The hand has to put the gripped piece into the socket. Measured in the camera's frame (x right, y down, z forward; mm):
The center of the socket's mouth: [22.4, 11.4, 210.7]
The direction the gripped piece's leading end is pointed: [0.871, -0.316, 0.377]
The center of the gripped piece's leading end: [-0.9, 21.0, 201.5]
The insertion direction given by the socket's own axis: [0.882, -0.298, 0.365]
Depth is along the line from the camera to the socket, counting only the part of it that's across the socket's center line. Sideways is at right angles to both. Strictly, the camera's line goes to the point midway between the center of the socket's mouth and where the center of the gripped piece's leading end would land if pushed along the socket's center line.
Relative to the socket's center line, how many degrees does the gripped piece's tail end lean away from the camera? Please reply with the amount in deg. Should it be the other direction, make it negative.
-1
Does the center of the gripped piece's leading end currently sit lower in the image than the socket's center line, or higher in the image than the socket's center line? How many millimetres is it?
2 mm lower
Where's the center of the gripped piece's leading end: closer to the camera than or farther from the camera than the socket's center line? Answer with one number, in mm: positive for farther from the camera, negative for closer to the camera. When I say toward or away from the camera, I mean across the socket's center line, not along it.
1
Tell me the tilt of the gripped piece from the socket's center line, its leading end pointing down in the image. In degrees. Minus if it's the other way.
-1
